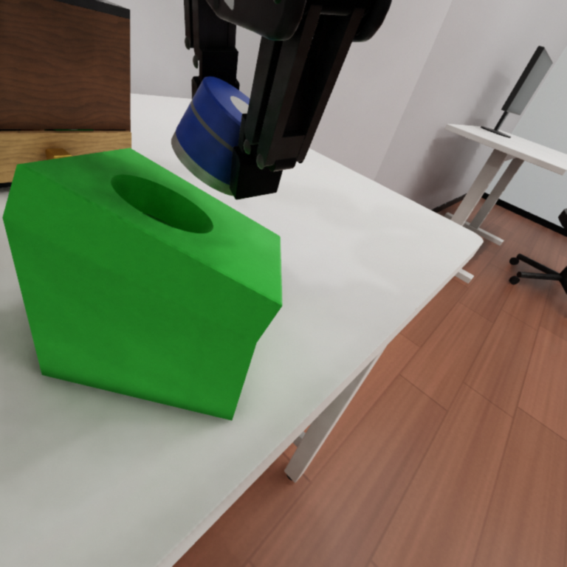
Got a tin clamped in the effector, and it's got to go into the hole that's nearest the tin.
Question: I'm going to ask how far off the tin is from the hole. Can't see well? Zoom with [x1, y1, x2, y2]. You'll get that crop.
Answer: [70, 70, 310, 310]
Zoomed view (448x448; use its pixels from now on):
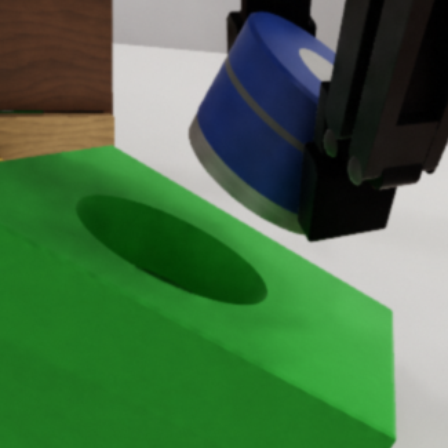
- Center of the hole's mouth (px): (179, 249)
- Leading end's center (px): (265, 177)
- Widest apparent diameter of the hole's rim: 212 px
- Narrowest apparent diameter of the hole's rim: 64 px
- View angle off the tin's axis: 66.2 degrees
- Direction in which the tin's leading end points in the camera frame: [-0.62, 0.59, 0.51]
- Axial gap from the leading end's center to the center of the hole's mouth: 22 mm
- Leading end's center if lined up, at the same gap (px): (221, 159)

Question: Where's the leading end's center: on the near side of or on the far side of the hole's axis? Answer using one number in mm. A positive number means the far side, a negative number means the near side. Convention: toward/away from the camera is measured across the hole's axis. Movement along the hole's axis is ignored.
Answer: 8

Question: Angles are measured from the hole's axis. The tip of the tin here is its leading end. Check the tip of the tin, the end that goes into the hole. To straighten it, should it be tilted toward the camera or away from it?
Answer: Toward the camera

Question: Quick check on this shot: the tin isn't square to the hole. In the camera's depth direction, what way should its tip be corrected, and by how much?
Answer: Toward the camera, 14.0°
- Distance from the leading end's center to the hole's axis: 13 mm
